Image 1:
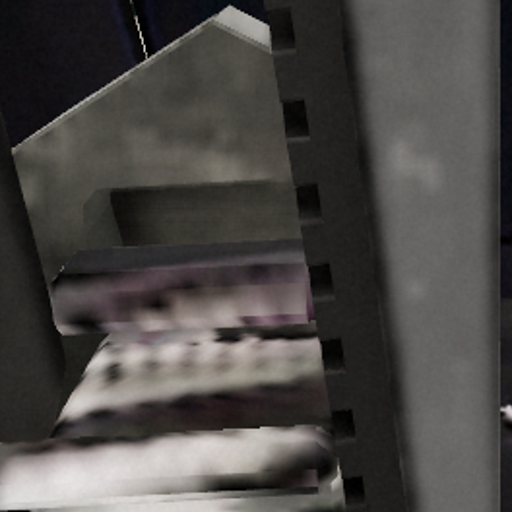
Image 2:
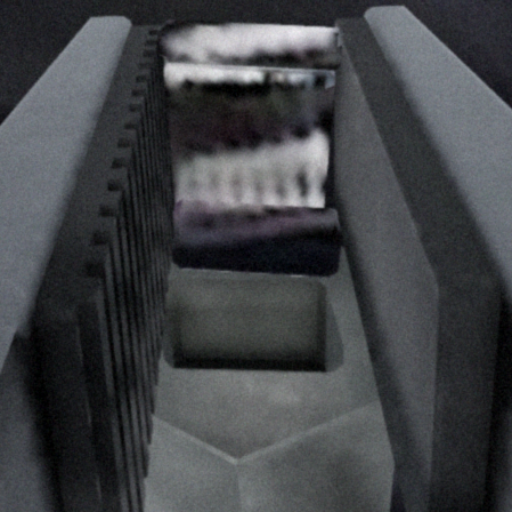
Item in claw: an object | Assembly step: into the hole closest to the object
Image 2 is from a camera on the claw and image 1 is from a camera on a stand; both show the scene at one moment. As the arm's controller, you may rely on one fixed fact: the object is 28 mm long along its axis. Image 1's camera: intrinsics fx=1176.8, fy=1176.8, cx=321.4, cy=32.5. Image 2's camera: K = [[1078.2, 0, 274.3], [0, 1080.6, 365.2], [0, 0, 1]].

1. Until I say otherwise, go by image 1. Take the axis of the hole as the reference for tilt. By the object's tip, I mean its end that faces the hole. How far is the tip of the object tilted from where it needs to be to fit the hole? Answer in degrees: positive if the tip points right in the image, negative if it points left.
+3.3°
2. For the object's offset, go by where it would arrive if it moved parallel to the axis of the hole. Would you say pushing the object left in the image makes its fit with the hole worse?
Yes
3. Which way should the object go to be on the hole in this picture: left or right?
right
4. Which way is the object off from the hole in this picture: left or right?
left
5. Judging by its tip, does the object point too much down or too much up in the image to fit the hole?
up
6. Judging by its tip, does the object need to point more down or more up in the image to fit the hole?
down
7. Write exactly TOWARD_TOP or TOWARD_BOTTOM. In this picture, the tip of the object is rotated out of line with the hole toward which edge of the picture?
TOWARD_TOP
